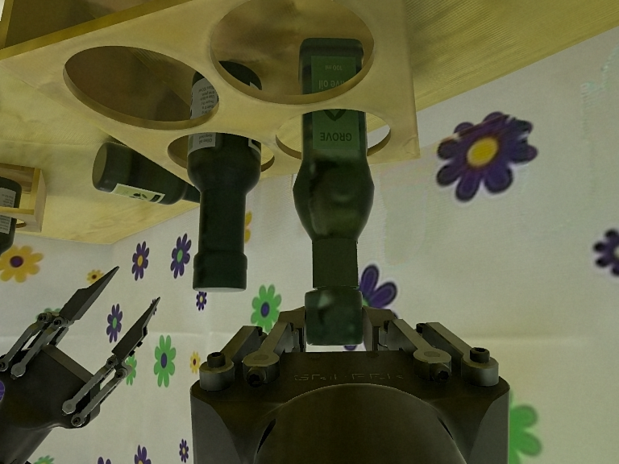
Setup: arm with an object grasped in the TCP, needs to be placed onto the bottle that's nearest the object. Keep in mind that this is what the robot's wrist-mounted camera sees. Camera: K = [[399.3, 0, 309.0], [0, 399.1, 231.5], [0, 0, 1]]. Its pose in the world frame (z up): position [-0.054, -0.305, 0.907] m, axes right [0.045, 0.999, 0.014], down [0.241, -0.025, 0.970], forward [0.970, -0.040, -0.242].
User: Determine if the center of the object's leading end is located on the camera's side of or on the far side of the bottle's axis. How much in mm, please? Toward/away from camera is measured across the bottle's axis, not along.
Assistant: Hard to tell from this view: somewhere between 17.0 mm to the camera's side and 5.0 mm to the far side. A closer look or another angle would help.

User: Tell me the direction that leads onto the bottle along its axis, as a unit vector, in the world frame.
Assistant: [0.00, 0.00, -1.00]

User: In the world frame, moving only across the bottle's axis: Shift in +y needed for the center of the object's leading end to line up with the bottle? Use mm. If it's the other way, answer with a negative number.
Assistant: 1.8

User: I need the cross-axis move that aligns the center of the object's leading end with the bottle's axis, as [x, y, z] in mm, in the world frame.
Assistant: [-2.0, 1.8, 0.0]

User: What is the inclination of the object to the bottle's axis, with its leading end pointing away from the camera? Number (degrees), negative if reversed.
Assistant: -1

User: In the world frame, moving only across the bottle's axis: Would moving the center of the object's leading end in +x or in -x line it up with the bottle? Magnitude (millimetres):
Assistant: Can't tell exactly from this view: somewhere between 10.0 mm -x and 12.0 mm +x. I'd look again from closer, or from another side.

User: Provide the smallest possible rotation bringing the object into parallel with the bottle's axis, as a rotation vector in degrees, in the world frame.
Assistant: [0, -1, 0]
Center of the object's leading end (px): (333, 290)
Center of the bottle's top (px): (336, 288)
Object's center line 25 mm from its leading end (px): (334, 337)
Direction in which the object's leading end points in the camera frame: [-0.02, -0.97, 0.23]
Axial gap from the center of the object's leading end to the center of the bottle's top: 1.2 mm
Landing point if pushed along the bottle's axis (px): (333, 288)
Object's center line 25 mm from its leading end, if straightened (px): (334, 337)
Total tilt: 1°
